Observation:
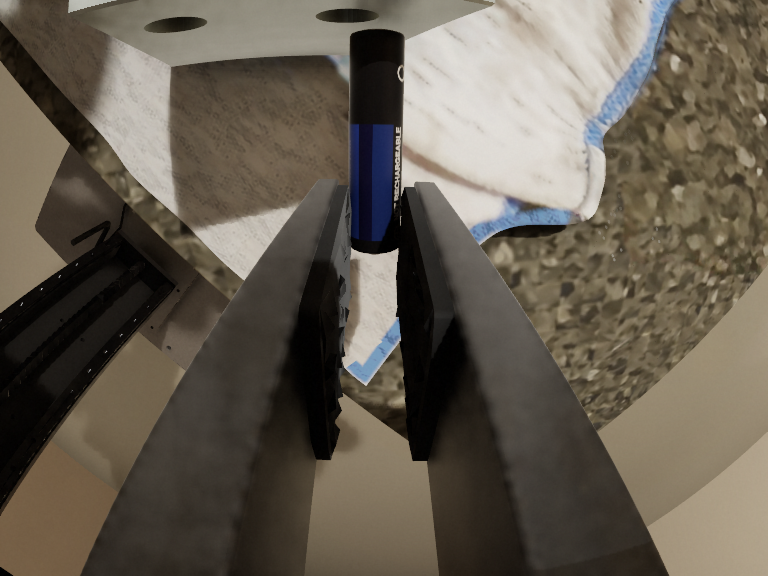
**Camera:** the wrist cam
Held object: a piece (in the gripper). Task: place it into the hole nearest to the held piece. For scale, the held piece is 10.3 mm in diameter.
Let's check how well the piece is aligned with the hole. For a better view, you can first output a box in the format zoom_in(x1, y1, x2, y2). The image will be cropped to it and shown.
zoom_in(280, 0, 530, 250)
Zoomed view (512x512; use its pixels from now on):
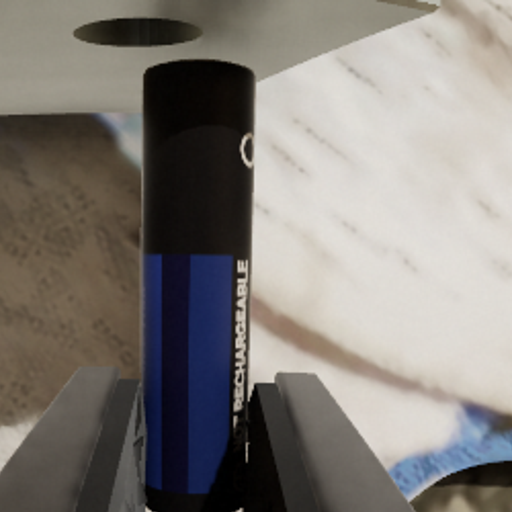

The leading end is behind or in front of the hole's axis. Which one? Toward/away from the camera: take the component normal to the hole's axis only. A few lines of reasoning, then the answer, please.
Leading end at [199, 67], hole at [137, 33]
Gap along the axis ≈ 2.7 mm
Pushed straight in, it lands at [200, 39]
Its miss has a component of 6.5 px away from the viewer
Scale that way ≈ 2.47 px/mm
Offset = 6.5 / 2.47 = 2.6 mm
Final answer: Behind
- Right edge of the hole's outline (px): [203, 33]
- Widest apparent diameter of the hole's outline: 130 px
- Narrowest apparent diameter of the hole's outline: 29 px
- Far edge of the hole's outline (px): [139, 46]
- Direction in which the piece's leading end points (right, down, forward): [0.02, -0.91, -0.42]
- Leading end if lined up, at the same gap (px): [137, 61]
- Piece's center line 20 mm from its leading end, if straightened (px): [197, 274]
